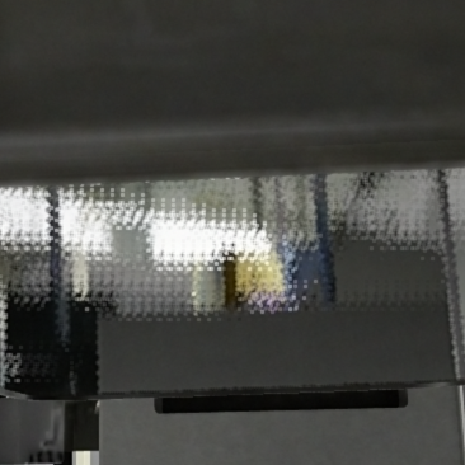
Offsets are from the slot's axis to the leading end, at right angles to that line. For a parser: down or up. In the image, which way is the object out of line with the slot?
down

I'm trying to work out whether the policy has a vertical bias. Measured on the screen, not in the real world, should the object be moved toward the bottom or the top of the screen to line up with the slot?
Top

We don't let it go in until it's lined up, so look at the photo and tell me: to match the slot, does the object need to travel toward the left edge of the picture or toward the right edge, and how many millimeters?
Toward the right edge, 5 mm

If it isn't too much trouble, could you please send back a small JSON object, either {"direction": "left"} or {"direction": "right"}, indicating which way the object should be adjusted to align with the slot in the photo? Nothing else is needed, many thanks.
{"direction": "right"}

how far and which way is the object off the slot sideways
5 mm left
